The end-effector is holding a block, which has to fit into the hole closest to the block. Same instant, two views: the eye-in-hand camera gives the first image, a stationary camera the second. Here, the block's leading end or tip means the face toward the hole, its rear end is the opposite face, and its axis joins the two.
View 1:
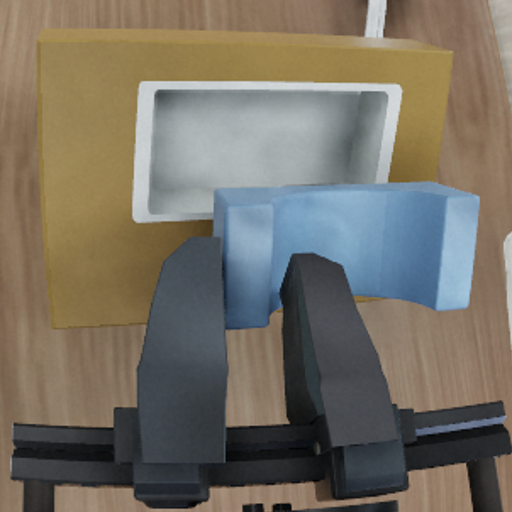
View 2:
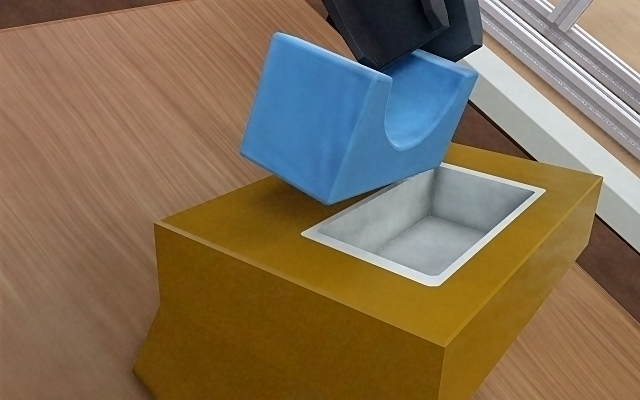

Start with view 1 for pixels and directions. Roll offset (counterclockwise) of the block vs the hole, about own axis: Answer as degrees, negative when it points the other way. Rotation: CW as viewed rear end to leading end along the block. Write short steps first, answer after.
Across its leading end, its midline runs from (324, 286) to (325, 184)
Matched to the hole, that would run from (323, 286) to (326, 184)
So it's rolled about 1° counterclockwise
Answer: 1
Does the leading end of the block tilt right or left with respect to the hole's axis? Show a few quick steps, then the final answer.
Leading end at (325, 236)
30 mm back along its center line: (359, 266)
If it were straight, that would be at (372, 288)
The difference has a component of 13.2 px left
At about 3.94 px/mm, that's 13.2 / 3.94 = 3.4 mm
Its rear end leans asin(3.4 / 30) = 7° that way, so its leading end points right
Answer: Right
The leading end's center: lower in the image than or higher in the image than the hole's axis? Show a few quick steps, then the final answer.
Leading end at (325, 236), hole at (272, 151)
Gap along the axis ≈ 12.5 mm
Pushed straight in, it lands at (309, 218)
Its miss has a component of 72.1 px toward the bottom of the picture
Scale that way ≈ 3.27 px/mm
Offset = 72.1 / 3.27 = 22.0 mm
Answer: Lower
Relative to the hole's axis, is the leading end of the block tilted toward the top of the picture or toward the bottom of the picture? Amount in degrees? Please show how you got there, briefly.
Leading end at (325, 236)
30 mm back along its center line: (359, 266)
If it were straight, that would be at (372, 288)
The difference has a component of 22.7 px toward the top of the picture
At about 3.69 px/mm, that's 22.7 / 3.69 = 6.2 mm
Its rear end leans asin(6.2 / 30) = 12° that way, so its leading end points toward the bottom of the picture
Answer: Down, 12°
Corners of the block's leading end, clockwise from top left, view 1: (209, 187), (431, 180), (426, 277), (211, 292)
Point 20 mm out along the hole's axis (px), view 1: (296, 175)
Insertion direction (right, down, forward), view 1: [-0.32, -0.28, 0.90]
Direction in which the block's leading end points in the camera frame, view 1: [-0.21, -0.09, 0.97]
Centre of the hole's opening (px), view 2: (435, 209)
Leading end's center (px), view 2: (349, 162)
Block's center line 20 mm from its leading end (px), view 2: (371, 92)
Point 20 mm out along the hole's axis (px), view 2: (443, 141)
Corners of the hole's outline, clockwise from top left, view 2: (312, 232), (434, 165), (537, 190), (435, 277)
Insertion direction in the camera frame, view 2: [-0.03, 0.92, 0.39]
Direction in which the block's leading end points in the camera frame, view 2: [-0.26, 0.88, 0.39]
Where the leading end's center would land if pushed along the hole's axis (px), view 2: (347, 203)
